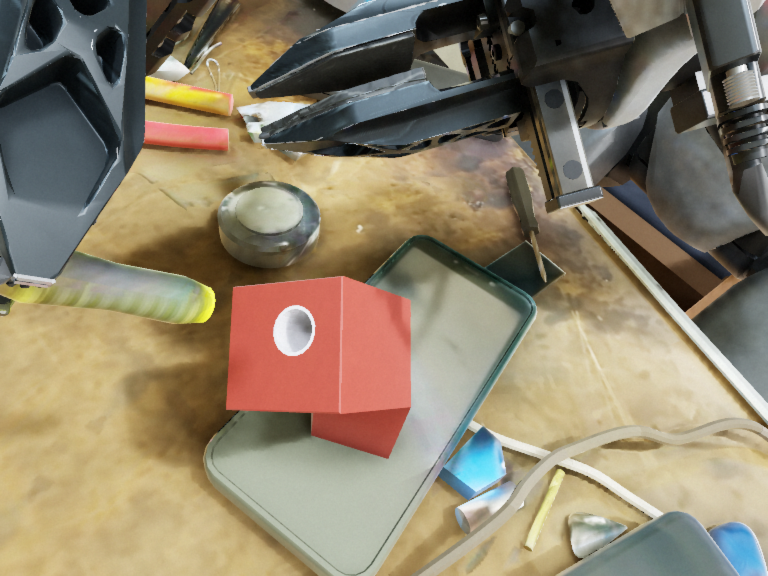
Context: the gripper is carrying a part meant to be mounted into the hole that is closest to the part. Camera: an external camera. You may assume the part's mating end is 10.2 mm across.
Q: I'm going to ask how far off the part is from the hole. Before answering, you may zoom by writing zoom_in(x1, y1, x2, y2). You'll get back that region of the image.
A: zoom_in(0, 136, 440, 576)
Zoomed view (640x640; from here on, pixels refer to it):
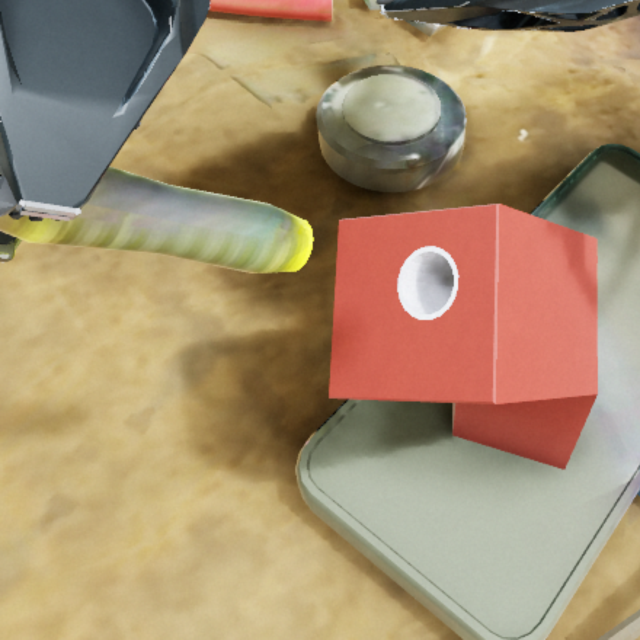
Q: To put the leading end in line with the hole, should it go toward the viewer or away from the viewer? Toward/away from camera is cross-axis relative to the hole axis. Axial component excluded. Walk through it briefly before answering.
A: Leading end at [296, 245], hole at [427, 282]
Gap along the axis ≈ 31.5 mm
Pushed straight in, it lands at [421, 267]
Its miss has a component of 8.1 px away from the viewer
Scale that way ≈ 4.32 px/mm
Offset = 8.1 / 4.32 = 1.9 mm
Final answer: Toward
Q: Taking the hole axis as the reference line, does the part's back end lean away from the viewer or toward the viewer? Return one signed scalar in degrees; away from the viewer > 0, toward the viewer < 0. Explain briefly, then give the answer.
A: If it were straight, the part would be seen about 46° from end-on
It's seen about 57° from end-on
Its back end leans 57 - 46 = 11° away from the viewer, so its leading end points toward the viewer
Final answer: 11
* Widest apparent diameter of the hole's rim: 64 px
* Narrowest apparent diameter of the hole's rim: 51 px
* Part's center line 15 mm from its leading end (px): [201, 226]
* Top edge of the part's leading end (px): [302, 217]
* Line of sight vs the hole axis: 37 deg
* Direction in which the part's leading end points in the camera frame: [0.60, 0.19, 0.78]
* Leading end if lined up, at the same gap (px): [302, 263]
